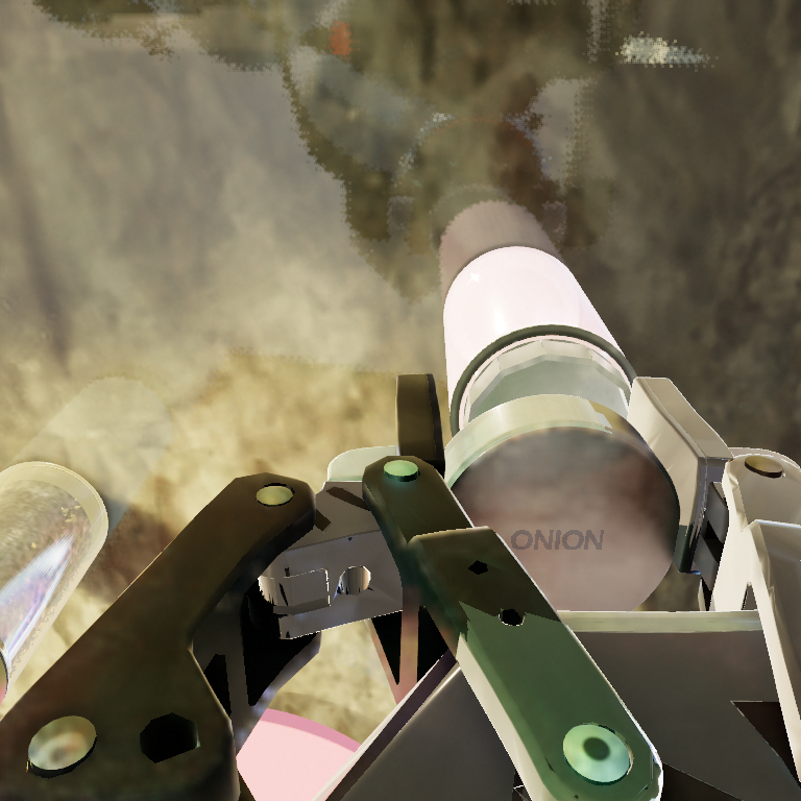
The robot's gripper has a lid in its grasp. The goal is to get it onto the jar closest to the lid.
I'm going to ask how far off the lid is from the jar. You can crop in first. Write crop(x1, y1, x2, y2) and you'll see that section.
crop(290, 260, 750, 720)
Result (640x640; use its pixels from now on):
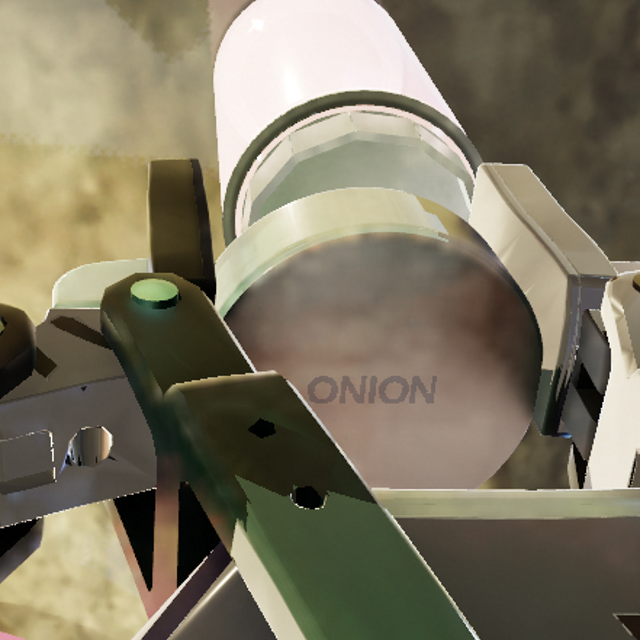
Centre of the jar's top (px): (365, 246)
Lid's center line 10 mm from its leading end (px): (366, 377)
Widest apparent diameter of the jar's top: 246 px
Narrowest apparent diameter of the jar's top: 217 px
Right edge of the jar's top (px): (487, 212)
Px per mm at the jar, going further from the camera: 5.9
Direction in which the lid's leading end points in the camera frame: [-0.04, -0.38, 0.93]
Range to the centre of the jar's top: 18.1 cm
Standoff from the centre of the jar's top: 25.7 mm
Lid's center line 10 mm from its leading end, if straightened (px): (361, 378)
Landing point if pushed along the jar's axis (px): (329, 253)

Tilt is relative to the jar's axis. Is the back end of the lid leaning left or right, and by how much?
Right, 3.7°

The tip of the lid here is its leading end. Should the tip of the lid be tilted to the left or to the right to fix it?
The tip should be tilted to the right.

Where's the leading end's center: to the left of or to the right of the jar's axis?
Left

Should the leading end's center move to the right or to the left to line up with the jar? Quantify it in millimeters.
Right, 5.6 mm
